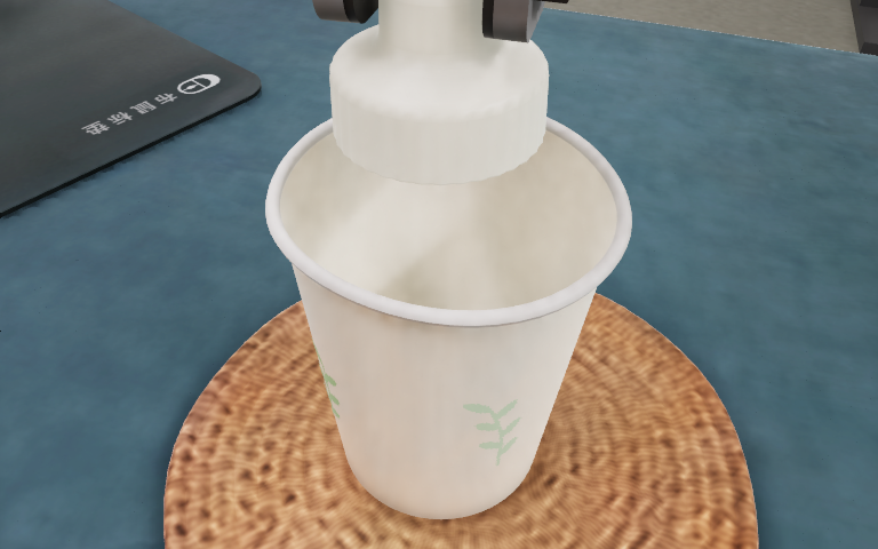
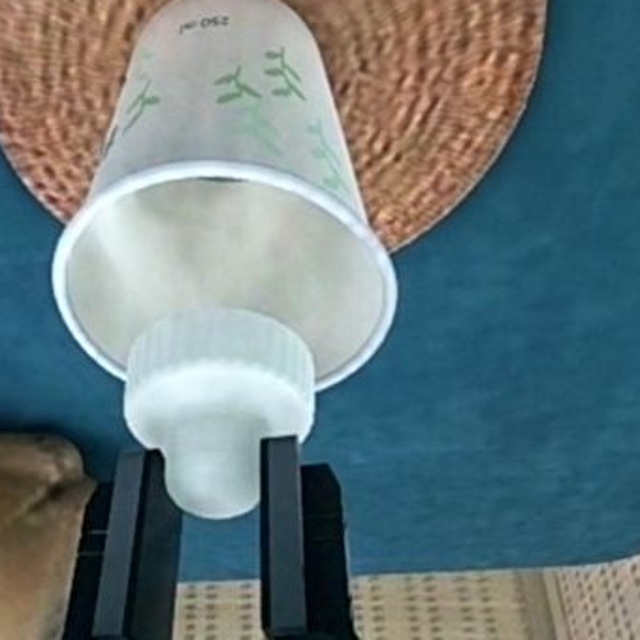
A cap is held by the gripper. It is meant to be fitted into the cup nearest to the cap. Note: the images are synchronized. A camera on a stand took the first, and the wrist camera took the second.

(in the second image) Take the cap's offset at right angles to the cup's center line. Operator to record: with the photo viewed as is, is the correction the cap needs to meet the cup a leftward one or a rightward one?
Rightward

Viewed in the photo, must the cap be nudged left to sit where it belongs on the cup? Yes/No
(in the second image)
No

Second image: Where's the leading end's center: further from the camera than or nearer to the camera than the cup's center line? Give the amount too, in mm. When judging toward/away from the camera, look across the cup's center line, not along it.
2.8 mm further

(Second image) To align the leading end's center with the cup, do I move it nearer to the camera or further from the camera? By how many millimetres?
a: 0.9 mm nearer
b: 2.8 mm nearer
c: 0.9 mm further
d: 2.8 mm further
b

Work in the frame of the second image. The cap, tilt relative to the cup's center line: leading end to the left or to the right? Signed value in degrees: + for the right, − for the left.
1

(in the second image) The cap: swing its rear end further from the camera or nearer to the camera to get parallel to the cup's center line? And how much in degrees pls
1 deg further
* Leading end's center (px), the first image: [439, 126]
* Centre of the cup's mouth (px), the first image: [451, 184]
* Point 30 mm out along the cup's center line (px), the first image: [455, 41]
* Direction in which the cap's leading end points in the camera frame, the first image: [0.00, 0.75, 0.66]
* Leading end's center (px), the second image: [220, 370]
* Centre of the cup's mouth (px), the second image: [228, 310]
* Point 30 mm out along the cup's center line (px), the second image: [227, 425]
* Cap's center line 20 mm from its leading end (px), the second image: [217, 451]
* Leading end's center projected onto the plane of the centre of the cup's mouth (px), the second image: [221, 318]
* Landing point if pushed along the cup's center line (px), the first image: [438, 190]
